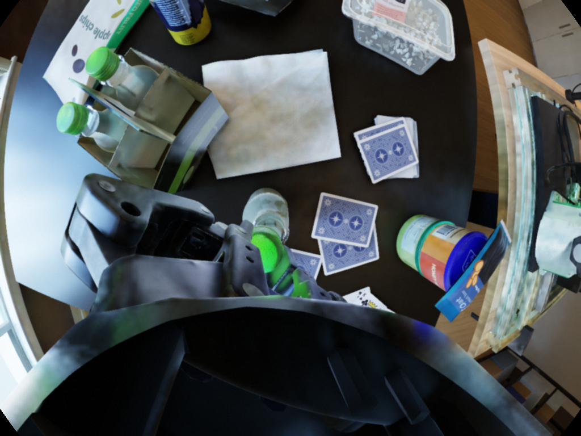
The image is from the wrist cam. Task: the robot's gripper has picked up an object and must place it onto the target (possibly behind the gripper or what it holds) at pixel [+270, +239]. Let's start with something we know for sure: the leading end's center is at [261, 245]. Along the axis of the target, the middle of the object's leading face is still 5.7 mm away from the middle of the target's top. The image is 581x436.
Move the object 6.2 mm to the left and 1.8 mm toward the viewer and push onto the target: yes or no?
No. That move goes the wrong way. Move the object 6.2 mm to the right and 1.8 mm toward the viewer. Then push it straight on.
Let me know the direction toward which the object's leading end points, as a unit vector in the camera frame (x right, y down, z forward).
[-0.13, -0.17, 0.98]
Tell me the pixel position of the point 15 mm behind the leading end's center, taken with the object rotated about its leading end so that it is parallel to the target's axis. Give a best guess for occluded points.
[261, 252]
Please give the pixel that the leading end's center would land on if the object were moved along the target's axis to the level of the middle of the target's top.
[261, 242]
